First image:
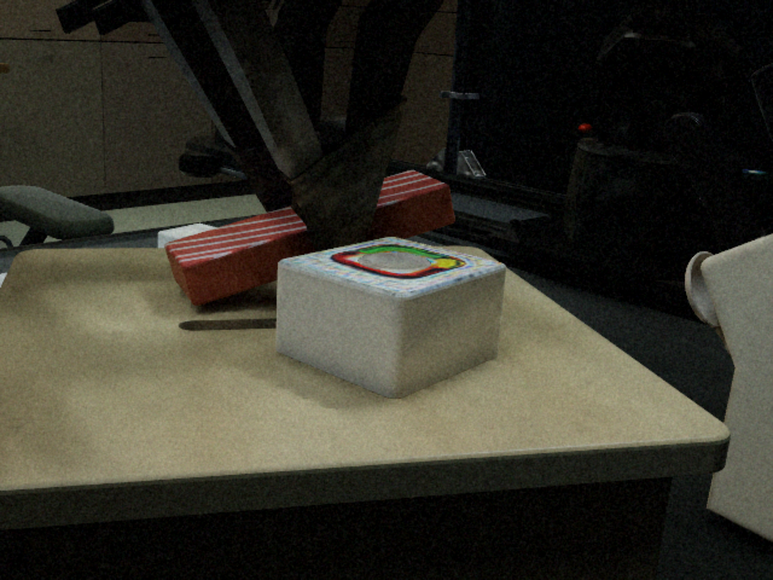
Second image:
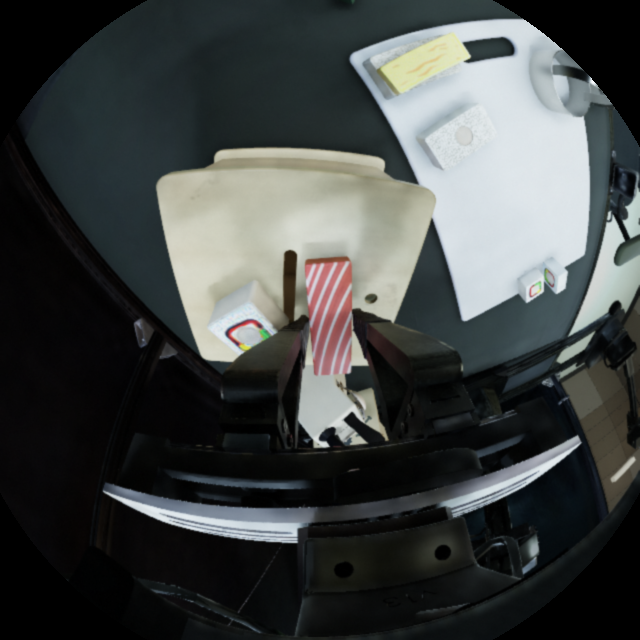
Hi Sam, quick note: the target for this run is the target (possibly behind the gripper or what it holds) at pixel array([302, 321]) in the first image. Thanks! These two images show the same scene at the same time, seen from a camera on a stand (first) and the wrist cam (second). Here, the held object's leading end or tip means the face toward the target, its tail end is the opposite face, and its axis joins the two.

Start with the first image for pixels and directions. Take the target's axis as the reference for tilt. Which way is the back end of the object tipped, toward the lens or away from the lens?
Toward the lens

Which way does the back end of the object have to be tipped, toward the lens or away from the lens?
Away from the lens

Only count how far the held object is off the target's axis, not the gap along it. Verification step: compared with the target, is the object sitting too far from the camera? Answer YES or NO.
YES

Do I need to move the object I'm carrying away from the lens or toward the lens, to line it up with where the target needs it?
I need to move it toward the lens.

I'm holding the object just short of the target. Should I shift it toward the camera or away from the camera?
I should shift it toward the camera.

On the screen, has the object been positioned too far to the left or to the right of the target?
It has been positioned too far to the right.

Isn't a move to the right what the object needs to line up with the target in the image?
No

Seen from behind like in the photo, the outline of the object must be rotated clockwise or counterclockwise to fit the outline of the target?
clockwise

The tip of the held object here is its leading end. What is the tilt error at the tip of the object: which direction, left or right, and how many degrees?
Right, 14.0°

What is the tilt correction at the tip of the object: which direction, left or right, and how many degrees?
Left, 14.0°
